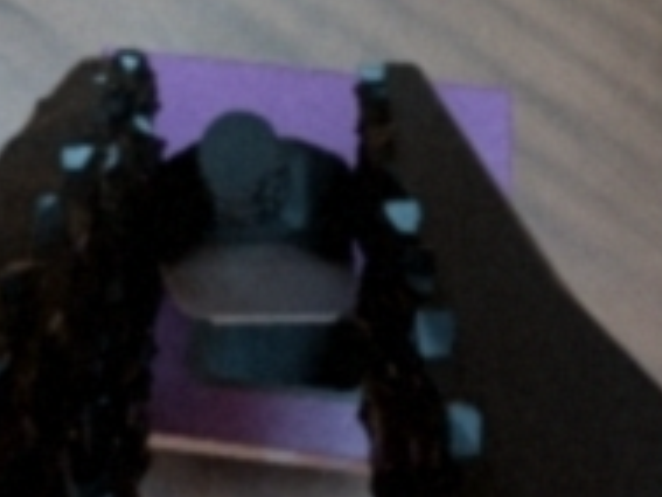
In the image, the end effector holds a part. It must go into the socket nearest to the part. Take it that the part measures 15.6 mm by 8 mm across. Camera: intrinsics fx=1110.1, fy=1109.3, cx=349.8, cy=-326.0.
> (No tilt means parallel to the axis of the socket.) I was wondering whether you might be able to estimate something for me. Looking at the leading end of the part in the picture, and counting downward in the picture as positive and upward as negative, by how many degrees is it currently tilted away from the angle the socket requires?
+3°
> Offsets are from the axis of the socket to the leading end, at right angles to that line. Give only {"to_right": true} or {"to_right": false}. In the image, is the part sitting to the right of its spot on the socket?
{"to_right": false}
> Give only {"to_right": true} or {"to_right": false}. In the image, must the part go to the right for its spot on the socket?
{"to_right": true}
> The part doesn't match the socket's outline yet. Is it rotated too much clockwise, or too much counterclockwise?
It's rotated too much counterclockwise.
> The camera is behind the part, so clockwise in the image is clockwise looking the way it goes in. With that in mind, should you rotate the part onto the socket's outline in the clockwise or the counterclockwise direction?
Rotate it in the clockwise direction.
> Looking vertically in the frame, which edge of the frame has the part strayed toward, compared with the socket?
The top edge
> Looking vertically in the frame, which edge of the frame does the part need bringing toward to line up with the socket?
The bottom edge
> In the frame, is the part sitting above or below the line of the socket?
Above
